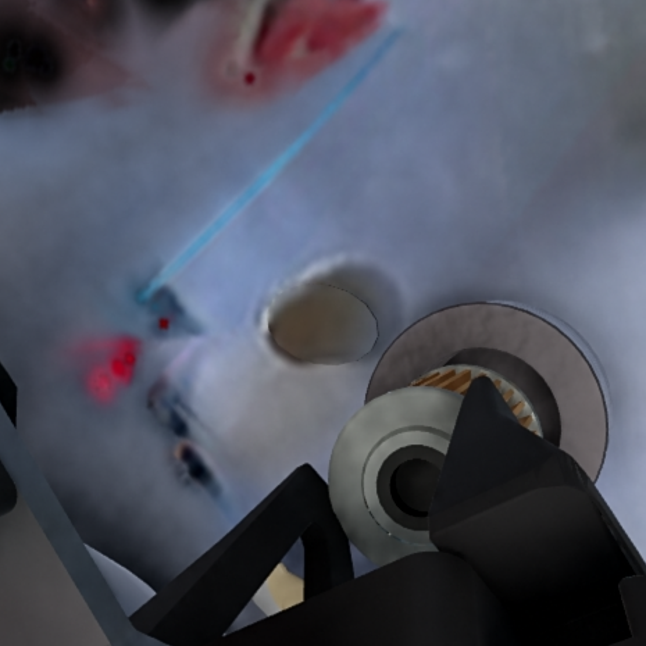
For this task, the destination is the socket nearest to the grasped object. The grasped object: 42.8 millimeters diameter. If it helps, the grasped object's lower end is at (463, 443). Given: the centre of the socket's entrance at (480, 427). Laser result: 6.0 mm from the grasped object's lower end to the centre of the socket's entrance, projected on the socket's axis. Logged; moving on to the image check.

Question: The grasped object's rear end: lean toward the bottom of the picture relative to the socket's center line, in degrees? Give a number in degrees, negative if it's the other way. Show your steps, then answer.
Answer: Leading end at (463, 443)
30 mm back along its center line: (438, 467)
If it were straight, that would be at (437, 464)
The difference has a component of 3.0 px toward the bottom of the picture
At about 4.14 px/mm, that's 3.0 / 4.14 = 0.7 mm
Its rear end leans asin(0.7 / 30) = 1° that way, so its leading end points toward the top of the picture
Answer: 1

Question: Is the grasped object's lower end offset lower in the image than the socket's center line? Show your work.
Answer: Leading end at (463, 443), socket at (480, 427)
Gap along the axis ≈ 6.0 mm
Pushed straight in, it lands at (467, 439)
Its miss has a component of 12.6 px toward the bottom of the picture
Scale that way ≈ 3.56 px/mm
Offset = 12.6 / 3.56 = 3.5 mm
Answer: Yes
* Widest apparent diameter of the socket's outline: 161 px
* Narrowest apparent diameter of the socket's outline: 154 px
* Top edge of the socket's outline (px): (481, 347)
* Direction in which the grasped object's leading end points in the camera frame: [0.26, -0.14, 0.95]
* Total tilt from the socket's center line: 2°
